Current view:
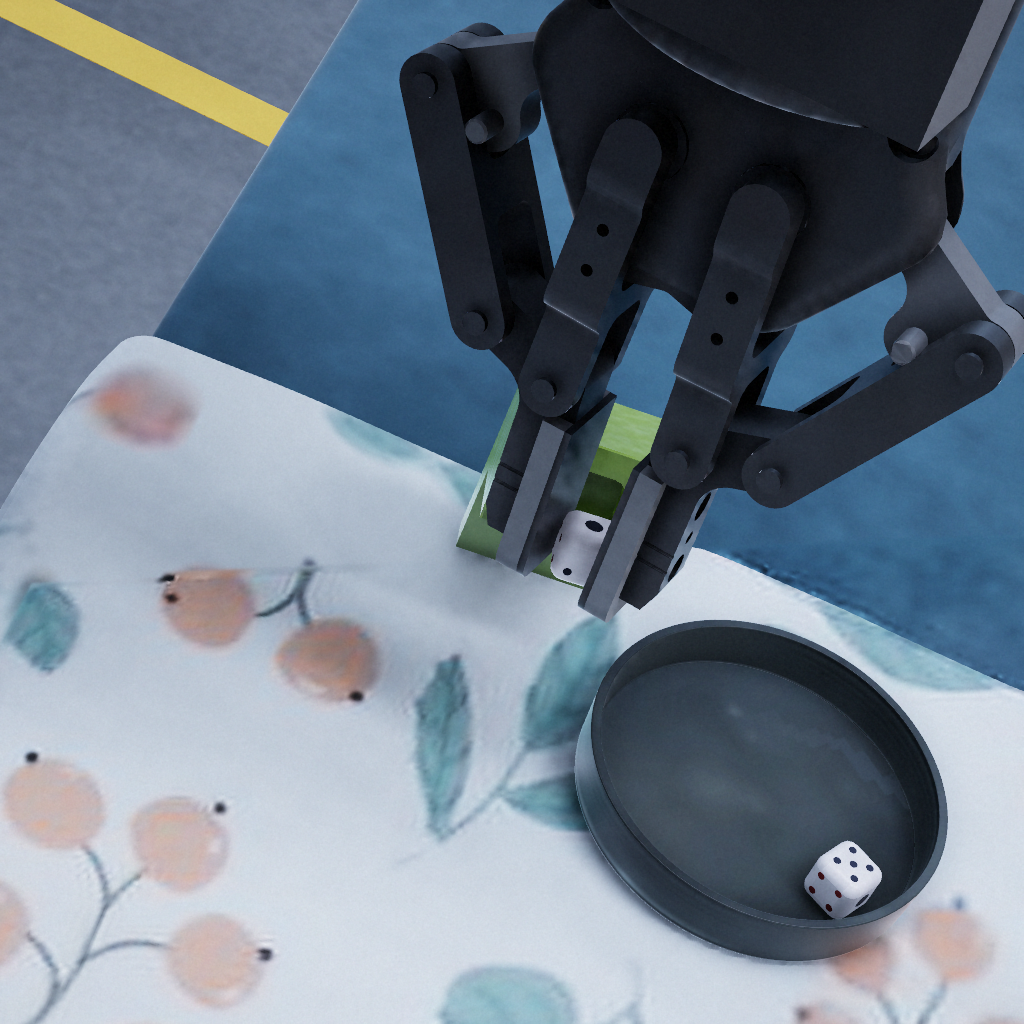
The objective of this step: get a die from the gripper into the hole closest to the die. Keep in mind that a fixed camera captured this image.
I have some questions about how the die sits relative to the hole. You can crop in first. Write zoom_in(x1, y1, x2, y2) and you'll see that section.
zoom_in(490, 400, 680, 590)
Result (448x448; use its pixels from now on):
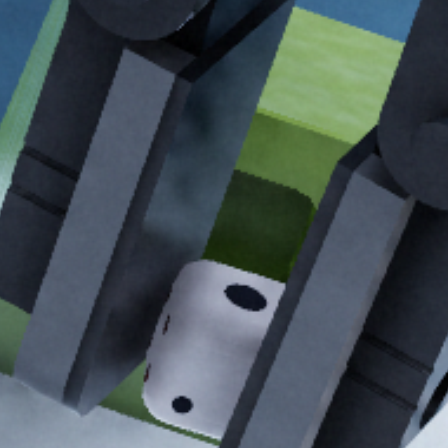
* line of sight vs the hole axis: 25°
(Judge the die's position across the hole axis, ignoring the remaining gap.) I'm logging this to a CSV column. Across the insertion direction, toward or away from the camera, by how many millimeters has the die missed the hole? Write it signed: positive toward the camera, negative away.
2.5
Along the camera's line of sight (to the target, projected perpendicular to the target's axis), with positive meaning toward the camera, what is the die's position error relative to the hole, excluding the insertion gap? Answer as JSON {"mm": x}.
{"mm": 2.5}
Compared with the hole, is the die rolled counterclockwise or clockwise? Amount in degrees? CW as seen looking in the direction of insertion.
0°
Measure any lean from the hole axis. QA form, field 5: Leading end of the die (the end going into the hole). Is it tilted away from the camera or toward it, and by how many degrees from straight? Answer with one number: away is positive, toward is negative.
-6°
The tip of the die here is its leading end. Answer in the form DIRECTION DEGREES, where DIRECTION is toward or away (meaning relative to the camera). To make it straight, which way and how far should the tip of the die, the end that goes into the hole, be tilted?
away 6
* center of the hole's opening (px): (229, 240)
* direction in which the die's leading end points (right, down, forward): [0.06, -0.52, 0.85]
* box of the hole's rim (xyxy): [132, 151, 327, 328]
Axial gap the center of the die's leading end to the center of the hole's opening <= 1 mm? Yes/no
no
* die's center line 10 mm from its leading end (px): (221, 376)
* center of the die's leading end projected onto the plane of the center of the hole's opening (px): (235, 216)
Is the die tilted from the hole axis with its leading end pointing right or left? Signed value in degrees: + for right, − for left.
-1
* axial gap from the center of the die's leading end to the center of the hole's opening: 20.8 mm
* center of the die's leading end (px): (226, 315)
